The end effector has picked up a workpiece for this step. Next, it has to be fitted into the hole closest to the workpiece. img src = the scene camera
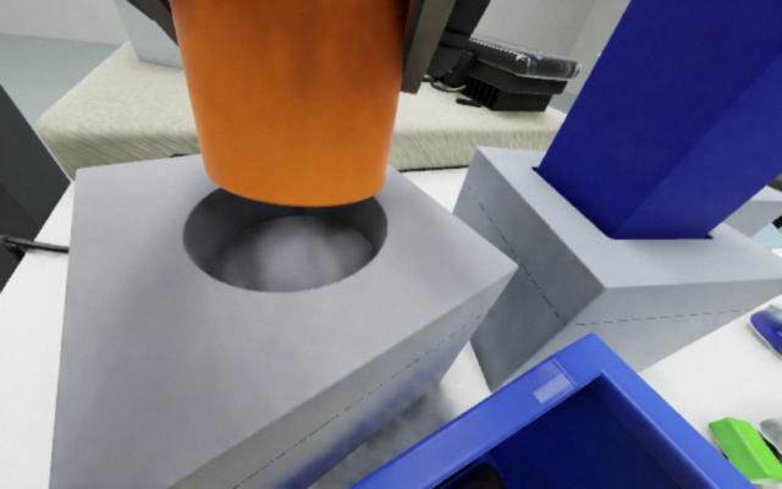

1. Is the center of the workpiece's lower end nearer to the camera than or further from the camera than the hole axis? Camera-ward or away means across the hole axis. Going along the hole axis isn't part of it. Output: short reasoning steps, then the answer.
Leading end at (303, 170), hole at (295, 216)
Gap along the axis ≈ 8.2 mm
Pushed straight in, it lands at (305, 194)
Its miss has a component of 21.8 px further from the camera
Scale that way ≈ 1.95 px/mm
Offset = 21.8 / 1.95 = 11.2 mm
Answer: Further

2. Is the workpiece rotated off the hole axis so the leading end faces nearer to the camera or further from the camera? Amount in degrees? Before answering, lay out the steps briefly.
If it were straight, the workpiece would be seen about 62° from end-on
It's seen about 70° from end-on
Its top leans 70 - 62 = 8° further from the camera, so its leading end points nearer to the camera
Answer: 8° nearer

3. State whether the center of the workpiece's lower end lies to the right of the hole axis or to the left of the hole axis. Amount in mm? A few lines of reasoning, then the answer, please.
Leading end at (303, 170), hole at (295, 216)
Gap along the axis ≈ 8.2 mm
Pushed straight in, it lands at (305, 194)
Its miss has a component of 11.9 px to the right
Scale that way ≈ 3.53 px/mm
Offset = 11.9 / 3.53 = 3.4 mm
Answer: 3.4 mm right

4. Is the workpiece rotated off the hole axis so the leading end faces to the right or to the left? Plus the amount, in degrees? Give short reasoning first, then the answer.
Leading end at (303, 170)
30 mm back along its center line: (302, 45)
If it were straight, that would be at (294, 45)
The difference has a component of 8.4 px to the right
At about 4.67 px/mm, that's 8.4 / 4.67 = 1.8 mm
Its top leans asin(1.8 / 30) = 3° that way, so its leading end points to the left
Answer: 3° left
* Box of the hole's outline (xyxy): [182, 170, 387, 291]
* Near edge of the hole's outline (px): (299, 290)
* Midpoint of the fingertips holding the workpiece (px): (309, 26)
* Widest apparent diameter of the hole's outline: 205 px
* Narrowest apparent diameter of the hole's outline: 120 px
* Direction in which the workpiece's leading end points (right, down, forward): [-0.16, 0.83, 0.54]
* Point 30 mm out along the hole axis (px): (283, 101)
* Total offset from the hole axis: 11.7 mm
